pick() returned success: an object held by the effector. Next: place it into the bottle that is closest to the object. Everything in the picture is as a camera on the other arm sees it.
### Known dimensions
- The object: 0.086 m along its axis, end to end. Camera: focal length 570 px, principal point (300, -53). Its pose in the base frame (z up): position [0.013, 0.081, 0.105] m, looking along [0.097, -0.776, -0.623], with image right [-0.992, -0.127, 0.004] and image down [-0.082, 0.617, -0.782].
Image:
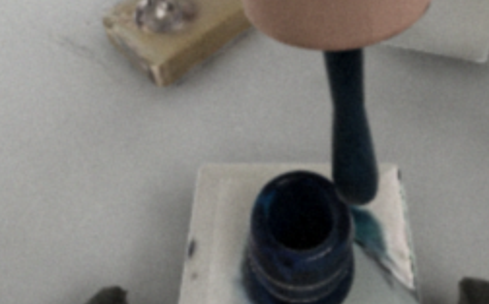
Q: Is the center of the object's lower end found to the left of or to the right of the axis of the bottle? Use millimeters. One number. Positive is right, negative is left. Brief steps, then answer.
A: Bottom at (357, 194), bottle at (300, 213)
Gap along the axis ≈ 6.5 mm
Pushed straight in, it lands at (353, 224)
Its miss has a component of 53.8 px right
Scale that way ≈ 9.03 px/mm
Offset = 53.8 / 9.03 = 6.0 mm
Answer: 6.0

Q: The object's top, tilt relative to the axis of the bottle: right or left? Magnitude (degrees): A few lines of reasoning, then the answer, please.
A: Bottom at (357, 194)
20 mm back along its center line: (342, 40)
If it were straight, that would be at (373, 69)
The difference has a component of 32.4 px left
At about 11.97 px/mm, that's 32.4 / 11.97 = 2.7 mm
Its top leans asin(2.7 / 20) = 8° that way, so its bottom points right
Answer: 8 degrees left

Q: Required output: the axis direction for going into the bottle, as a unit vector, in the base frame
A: [0.00, 0.00, -1.00]

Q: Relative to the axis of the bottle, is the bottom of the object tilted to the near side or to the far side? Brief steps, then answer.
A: Bottom at (357, 194)
20 mm back along its center line: (342, 40)
If it were straight, that would be at (373, 69)
The difference has a component of 29.6 px to the far side
At about 9.09 px/mm, that's 29.6 / 9.09 = 3.3 mm
Its top leans asin(3.3 / 20) = 9° that way, so its bottom points to the near side
Answer: Near side

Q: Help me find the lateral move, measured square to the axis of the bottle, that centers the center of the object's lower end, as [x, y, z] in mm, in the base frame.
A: [6.0, -0.5, 0.0]

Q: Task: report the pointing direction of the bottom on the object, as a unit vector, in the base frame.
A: [-0.14, 0.16, -0.98]

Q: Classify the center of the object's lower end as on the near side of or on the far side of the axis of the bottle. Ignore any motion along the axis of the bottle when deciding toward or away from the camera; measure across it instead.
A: Near side

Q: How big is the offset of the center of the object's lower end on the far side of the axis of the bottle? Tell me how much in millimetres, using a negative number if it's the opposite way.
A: -0.7

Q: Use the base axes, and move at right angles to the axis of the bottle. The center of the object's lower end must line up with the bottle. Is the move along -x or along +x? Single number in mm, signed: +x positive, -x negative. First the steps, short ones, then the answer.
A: Move right ≈ -6.0 mm, along [-1.00, -0.02, 0.00]
Move to the far side ≈ 0.7 mm, along [0.02, -1.00, 0.00]
x: -6.0 × -1.0 + 0.7 × 0.02 = 6.0 mm
Answer: 6.0
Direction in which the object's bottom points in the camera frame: [0.11, 0.87, 0.47]
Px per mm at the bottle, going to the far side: 8.8
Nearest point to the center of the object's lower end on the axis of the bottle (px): (300, 182)
